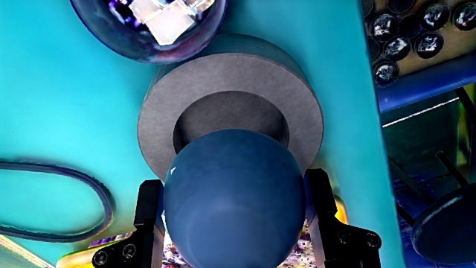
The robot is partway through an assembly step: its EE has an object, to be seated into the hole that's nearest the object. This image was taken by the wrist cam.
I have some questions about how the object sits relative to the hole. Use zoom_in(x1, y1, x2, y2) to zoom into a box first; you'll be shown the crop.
zoom_in(130, 8, 390, 268)
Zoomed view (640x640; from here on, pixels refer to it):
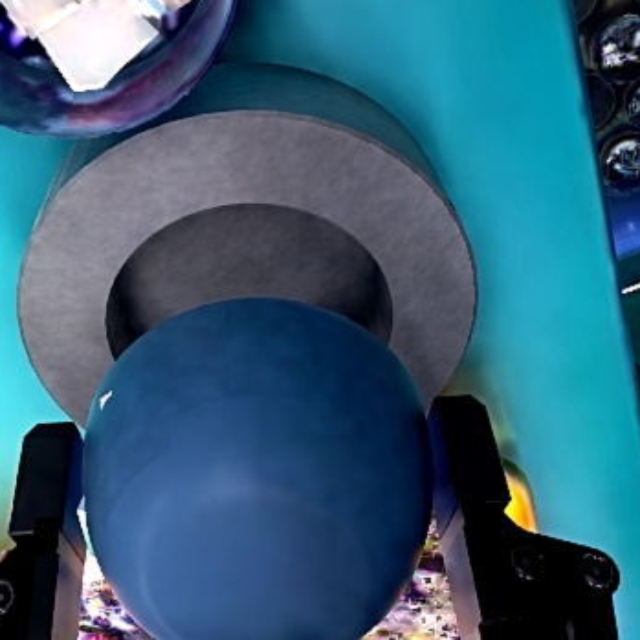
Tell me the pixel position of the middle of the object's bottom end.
[257, 451]
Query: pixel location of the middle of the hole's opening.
[250, 330]
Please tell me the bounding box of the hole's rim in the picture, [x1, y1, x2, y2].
[105, 203, 393, 431]
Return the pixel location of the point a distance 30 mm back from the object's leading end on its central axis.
[262, 571]
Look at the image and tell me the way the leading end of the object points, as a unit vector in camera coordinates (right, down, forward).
[-0.03, -0.42, 0.91]
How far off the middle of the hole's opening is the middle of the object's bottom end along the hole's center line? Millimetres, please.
37.5 mm
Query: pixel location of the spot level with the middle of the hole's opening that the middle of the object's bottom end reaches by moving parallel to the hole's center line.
[251, 325]
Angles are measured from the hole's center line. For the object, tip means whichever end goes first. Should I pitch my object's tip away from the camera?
No.
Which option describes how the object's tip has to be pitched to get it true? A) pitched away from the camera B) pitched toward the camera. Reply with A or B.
B
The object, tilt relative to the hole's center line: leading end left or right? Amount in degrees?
0°
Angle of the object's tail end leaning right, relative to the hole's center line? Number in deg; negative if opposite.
0
